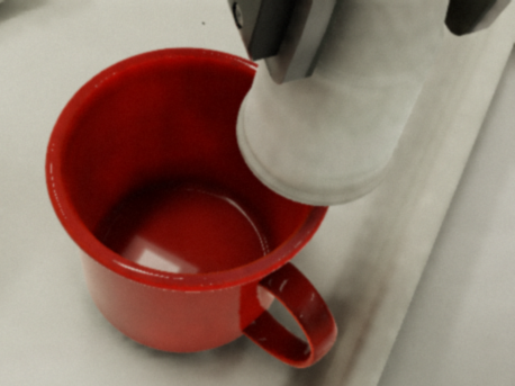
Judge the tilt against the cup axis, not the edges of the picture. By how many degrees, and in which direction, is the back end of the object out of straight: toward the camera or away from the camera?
3°, toward the camera
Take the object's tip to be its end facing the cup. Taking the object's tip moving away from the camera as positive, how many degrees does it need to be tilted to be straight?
-3°
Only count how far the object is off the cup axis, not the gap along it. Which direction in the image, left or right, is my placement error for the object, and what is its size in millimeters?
Right, 35.1 mm
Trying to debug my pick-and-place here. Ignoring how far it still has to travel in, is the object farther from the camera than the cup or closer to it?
Closer
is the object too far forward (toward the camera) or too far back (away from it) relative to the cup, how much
too far forward, 1.5 mm
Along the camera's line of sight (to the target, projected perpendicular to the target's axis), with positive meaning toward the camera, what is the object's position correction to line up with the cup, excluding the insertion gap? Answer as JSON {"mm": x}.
{"mm": -1.5}
